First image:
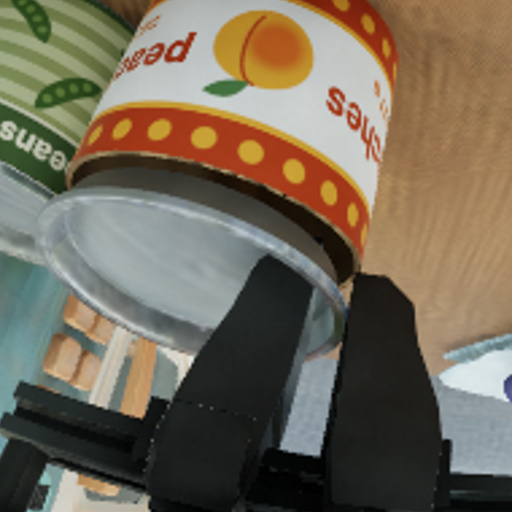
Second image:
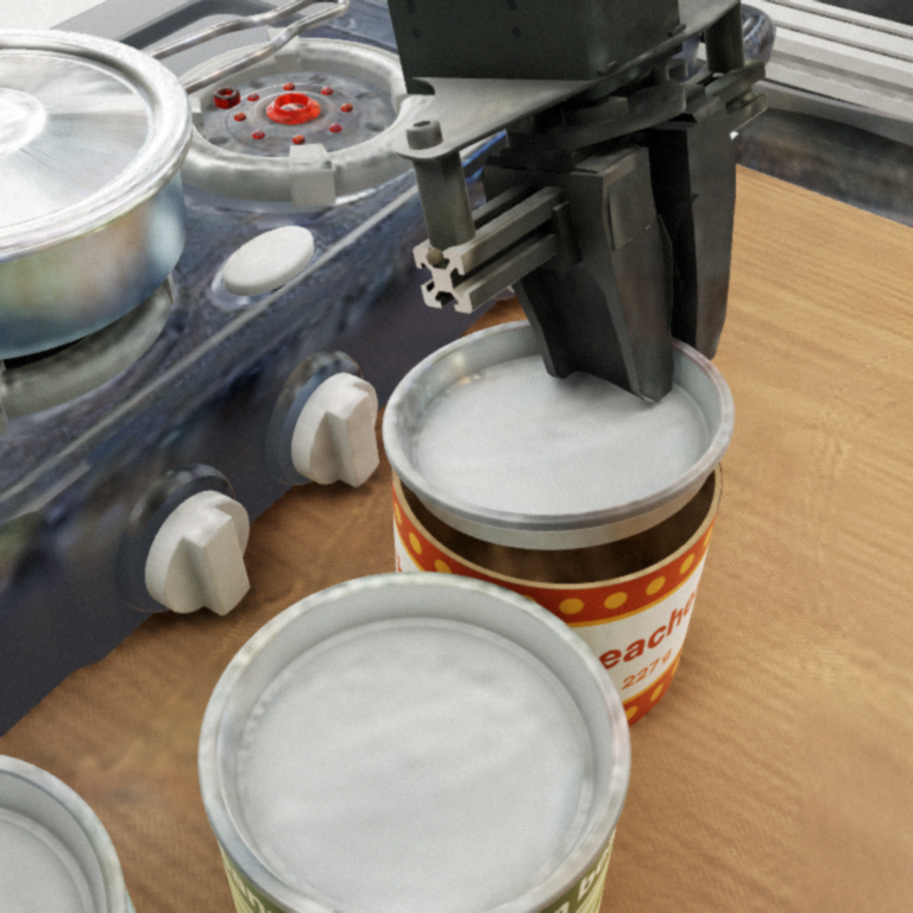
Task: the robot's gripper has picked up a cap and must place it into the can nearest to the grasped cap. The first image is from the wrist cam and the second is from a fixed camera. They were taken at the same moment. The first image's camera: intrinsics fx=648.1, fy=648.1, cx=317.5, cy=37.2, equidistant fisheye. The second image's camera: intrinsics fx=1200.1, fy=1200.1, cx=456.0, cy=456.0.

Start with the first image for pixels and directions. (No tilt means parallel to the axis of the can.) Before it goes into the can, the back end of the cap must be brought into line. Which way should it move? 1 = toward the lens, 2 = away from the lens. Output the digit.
2

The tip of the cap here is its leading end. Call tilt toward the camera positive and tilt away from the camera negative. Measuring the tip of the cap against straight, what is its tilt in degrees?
-9°

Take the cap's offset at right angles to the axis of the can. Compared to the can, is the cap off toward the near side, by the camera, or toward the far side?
Toward the far side, 0.8 mm.

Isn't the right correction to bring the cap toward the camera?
Yes

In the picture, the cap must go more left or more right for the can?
More right
